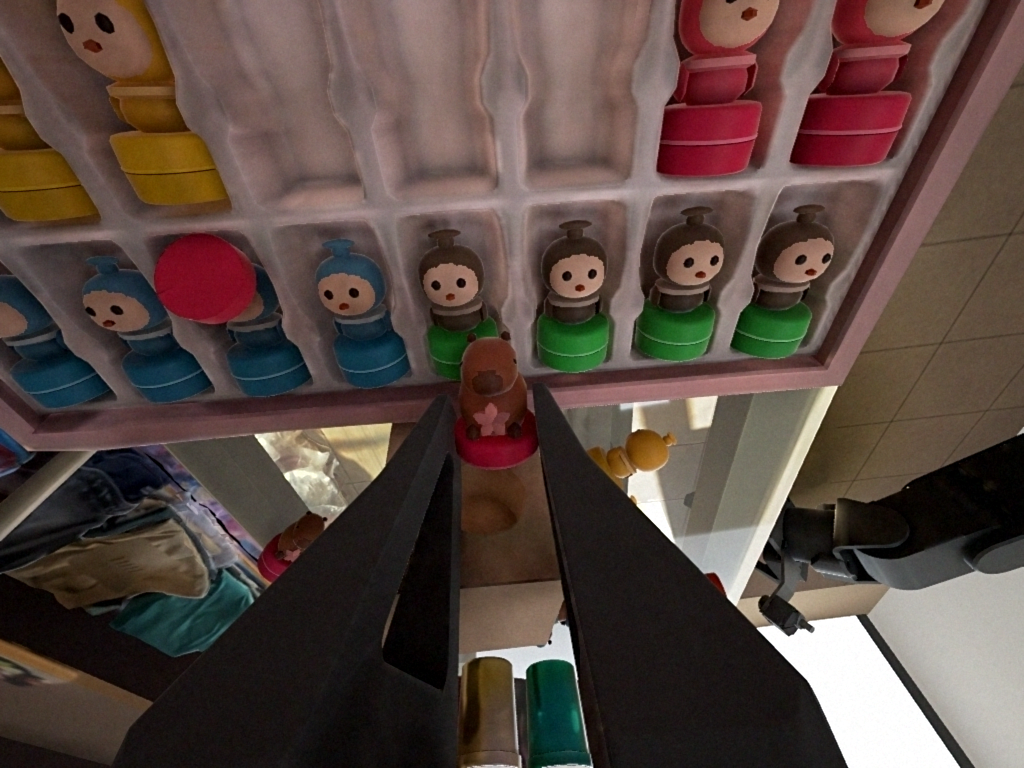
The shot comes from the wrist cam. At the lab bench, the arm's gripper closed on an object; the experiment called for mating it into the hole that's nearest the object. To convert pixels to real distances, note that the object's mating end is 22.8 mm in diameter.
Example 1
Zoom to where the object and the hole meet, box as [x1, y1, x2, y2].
[330, 300, 620, 590]
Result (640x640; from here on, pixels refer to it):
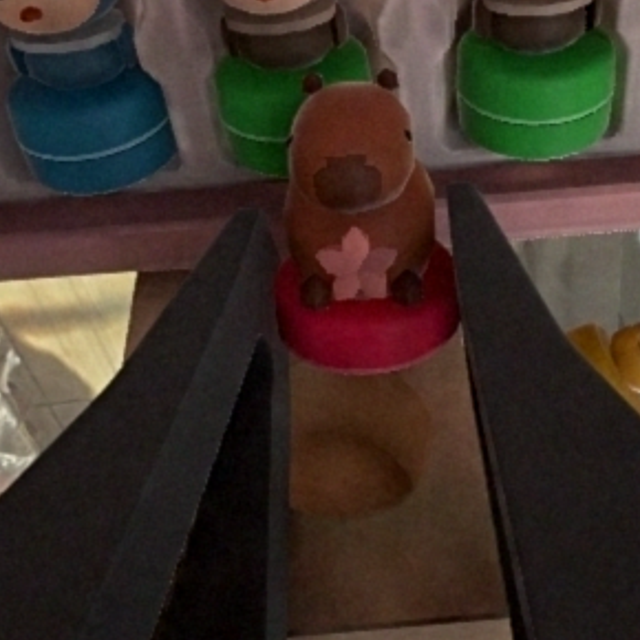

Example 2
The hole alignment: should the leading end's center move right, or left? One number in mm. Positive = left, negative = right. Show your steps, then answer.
Leading end at (369, 312), hole at (338, 430)
Gap along the axis ≈ 23.0 mm
Pushed straight in, it lands at (356, 430)
Its miss has a component of 18.0 px right
Scale that way ≈ 7.24 px/mm
Offset = 18.0 / 7.24 = 2.5 mm
Answer: 2.5

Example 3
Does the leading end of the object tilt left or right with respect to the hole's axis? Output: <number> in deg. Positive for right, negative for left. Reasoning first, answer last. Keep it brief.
Leading end at (369, 312)
30 mm back along its center line: (348, 85)
If it were straight, that would be at (391, 103)
The difference has a component of 45.1 px left
At about 9.65 px/mm, that's 45.1 / 9.65 = 4.7 mm
Its back end leans asin(4.7 / 30) = 9° that way, so its leading end points right
Answer: 9

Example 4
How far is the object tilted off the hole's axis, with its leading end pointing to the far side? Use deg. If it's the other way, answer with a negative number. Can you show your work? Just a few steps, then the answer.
If it were straight, the object would be seen about 45° from end-on
It's seen about 52° from end-on
Its back end leans 52 - 45 = 7° to the far side, so its leading end points to the near side
Answer: -7

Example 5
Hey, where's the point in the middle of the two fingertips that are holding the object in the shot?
(361, 229)

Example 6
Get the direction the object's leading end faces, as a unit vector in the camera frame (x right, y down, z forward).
[0.06, 0.87, 0.49]

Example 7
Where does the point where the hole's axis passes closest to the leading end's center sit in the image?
(349, 312)
